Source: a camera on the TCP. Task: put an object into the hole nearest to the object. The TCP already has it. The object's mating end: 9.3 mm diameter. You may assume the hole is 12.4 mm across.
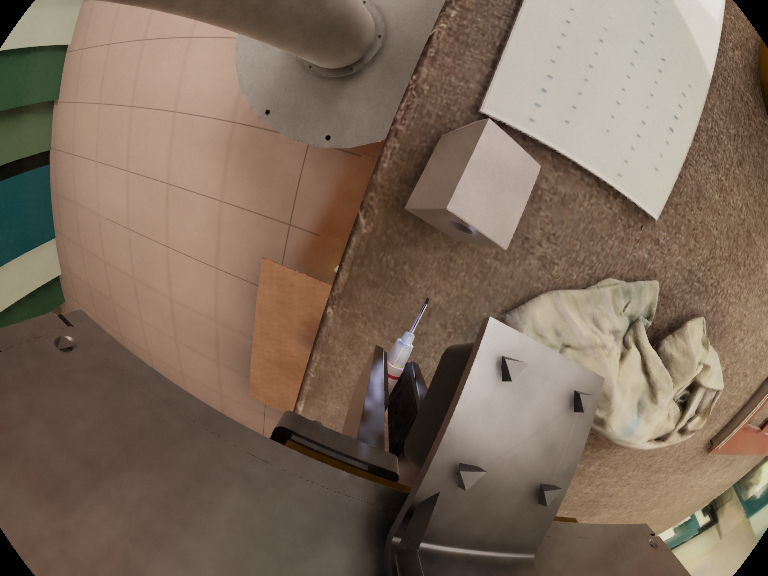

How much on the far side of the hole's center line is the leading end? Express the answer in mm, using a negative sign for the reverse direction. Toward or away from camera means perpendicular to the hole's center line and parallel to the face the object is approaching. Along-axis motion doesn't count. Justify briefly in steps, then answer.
Leading end at [428, 297], hole at [460, 227]
Gap along the axis ≈ 34.5 mm
Pushed straight in, it lands at [460, 232]
Its miss has a component of 4.5 px to the far side
Scale that way ≈ 0.45 px/mm
Offset = 4.5 / 0.45 = 10.0 mm
Answer: +10.0
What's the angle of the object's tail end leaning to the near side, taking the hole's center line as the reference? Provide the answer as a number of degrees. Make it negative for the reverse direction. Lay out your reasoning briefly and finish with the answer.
Leading end at [428, 297]
30 mm back along its center line: [399, 353]
If it were straight, that would be at [400, 353]
The difference has a component of 0.0 px to the far side
At about 0.47 px/mm, that's 0.0 / 0.47 = 0.0 mm
Its tail end leans asin(0.0 / 30) = 0° that way
Answer: 0
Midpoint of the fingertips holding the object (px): [386, 374]
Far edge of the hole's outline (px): [459, 229]
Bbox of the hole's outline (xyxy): [447, 220, 472, 233]
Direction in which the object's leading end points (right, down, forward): [0.45, -0.89, -0.06]
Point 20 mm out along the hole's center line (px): [440, 267]
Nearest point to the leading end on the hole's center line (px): [426, 297]
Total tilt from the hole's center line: 0 deg
